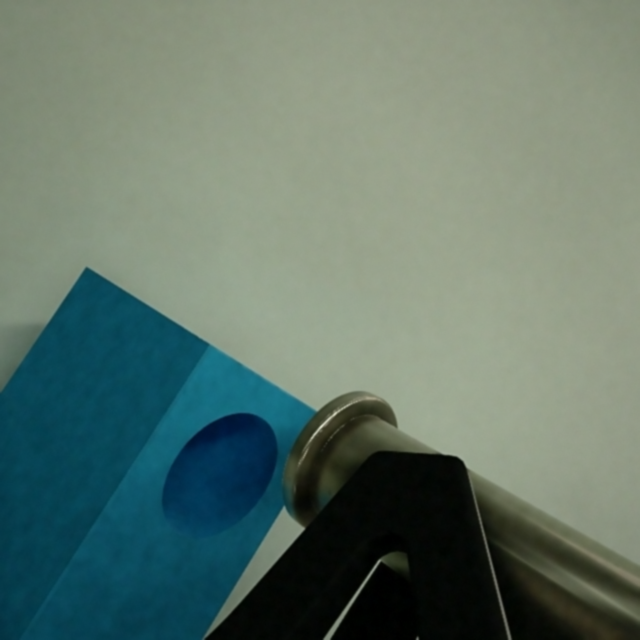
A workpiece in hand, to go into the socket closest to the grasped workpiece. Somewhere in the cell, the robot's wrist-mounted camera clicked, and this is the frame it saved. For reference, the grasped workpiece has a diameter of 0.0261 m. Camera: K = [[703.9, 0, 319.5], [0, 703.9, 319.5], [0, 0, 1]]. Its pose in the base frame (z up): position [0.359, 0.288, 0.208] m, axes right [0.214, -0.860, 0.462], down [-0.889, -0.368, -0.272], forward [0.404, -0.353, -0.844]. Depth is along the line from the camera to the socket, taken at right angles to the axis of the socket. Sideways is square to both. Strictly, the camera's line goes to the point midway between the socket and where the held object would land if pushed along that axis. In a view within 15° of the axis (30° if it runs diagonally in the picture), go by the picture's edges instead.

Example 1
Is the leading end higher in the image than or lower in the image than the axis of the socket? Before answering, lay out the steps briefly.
Leading end at (336, 457), socket at (223, 476)
Gap along the axis ≈ 24.3 mm
Pushed straight in, it lands at (254, 401)
Its miss has a component of 78.1 px toward the top of the picture
Scale that way ≈ 5.06 px/mm
Offset = 78.1 / 5.06 = 15.4 mm
=> higher
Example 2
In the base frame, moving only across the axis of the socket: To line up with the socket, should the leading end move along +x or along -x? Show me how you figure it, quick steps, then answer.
Move toward the bottom of the picture ≈ 15.4 mm, along [-0.90, 0.29, -0.32]
Move to the far side ≈ 6.0 mm, along [-0.08, -0.84, -0.53]
x: 15.4 × -0.9 + 6.0 × -0.08 = -14.3 mm
=> -x
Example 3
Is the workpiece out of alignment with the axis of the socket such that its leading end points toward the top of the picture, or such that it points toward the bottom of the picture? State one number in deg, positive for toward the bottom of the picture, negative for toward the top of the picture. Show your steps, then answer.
Leading end at (336, 457)
50 mm back along its center line: (601, 629)
If it were straight, that would be at (598, 634)
The difference has a component of 5.8 px toward the top of the picture
At about 7.76 px/mm, that's 5.8 / 7.76 = 0.7 mm
Its tail end leans asin(0.7 / 50) = 1° that way, so its leading end points toward the bottom of the picture
=> 1
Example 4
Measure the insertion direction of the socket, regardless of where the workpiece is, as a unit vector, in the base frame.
[0.42, 0.46, -0.78]
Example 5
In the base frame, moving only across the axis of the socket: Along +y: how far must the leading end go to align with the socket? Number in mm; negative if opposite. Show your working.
Move toward the bottom of the picture ≈ 15.4 mm, along [-0.90, 0.29, -0.32]
Move to the far side ≈ 6.0 mm, along [-0.08, -0.84, -0.53]
y: 15.4 × 0.29 + 6.0 × -0.84 = -0.6 mm
=> -0.6
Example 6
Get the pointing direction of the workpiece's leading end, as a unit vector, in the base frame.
[0.41, 0.46, -0.79]
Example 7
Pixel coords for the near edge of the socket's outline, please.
(181, 448)
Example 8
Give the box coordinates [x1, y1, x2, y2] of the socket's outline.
[162, 413, 277, 538]
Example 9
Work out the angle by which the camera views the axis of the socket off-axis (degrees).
48°
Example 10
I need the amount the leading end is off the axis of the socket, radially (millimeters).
16.5 mm
